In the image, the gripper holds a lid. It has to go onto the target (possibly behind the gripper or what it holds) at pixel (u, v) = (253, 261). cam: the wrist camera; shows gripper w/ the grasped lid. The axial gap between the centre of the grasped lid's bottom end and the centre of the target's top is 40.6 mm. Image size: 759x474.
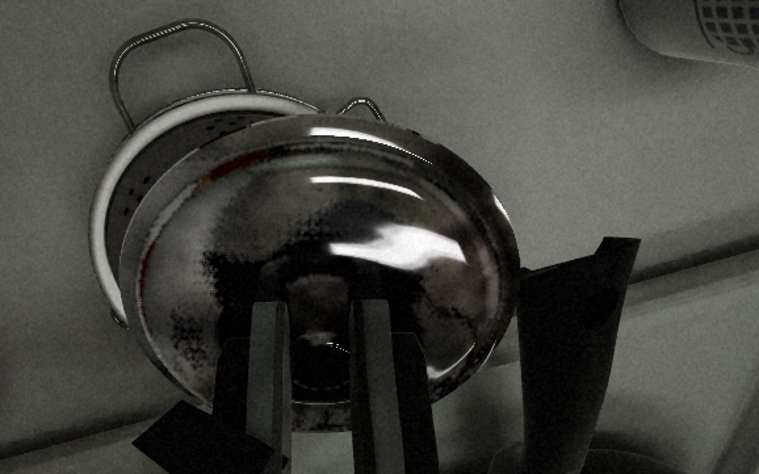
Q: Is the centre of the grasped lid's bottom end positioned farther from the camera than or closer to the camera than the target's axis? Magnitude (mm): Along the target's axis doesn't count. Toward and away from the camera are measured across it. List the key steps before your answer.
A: Leading end at (320, 314), target at (253, 261)
Gap along the axis ≈ 40.6 mm
Pushed straight on, it lands at (301, 244)
Its miss has a component of 9.4 px closer to the camera
Scale that way ≈ 2.75 px/mm
Offset = 9.4 / 2.75 = 3.4 mm
Answer: closer, 3.4 mm
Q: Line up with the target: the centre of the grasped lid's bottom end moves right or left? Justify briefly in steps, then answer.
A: Leading end at (320, 314), target at (253, 261)
Gap along the axis ≈ 40.6 mm
Pushed straight on, it lands at (301, 244)
Its miss has a component of 49.7 px right
Scale that way ≈ 3.06 px/mm
Offset = 49.7 / 3.06 = 16.2 mm
Answer: left
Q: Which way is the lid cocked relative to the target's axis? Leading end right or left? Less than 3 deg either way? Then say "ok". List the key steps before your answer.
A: Leading end at (320, 314)
10 mm back along its center line: (321, 341)
If it were straight, that would be at (326, 338)
The difference has a component of 6.0 px left
At about 4.23 px/mm, that's 6.0 / 4.23 = 1.4 mm
Its tail end leans asin(1.4 / 10) = 8° that way, so its leading end points right
Answer: right
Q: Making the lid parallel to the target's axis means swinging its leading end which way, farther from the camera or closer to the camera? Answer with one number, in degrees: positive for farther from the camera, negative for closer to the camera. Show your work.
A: Leading end at (320, 314)
10 mm back along its center line: (321, 341)
If it were straight, that would be at (326, 338)
The difference has a component of 2.8 px farther from the camera
At about 3.31 px/mm, that's 2.8 / 3.31 = 0.8 mm
Its tail end leans asin(0.8 / 10) = 5° that way, so its leading end points closer to the camera
Answer: 5
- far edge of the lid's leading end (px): (334, 428)
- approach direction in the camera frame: [-0.15, -0.57, 0.81]
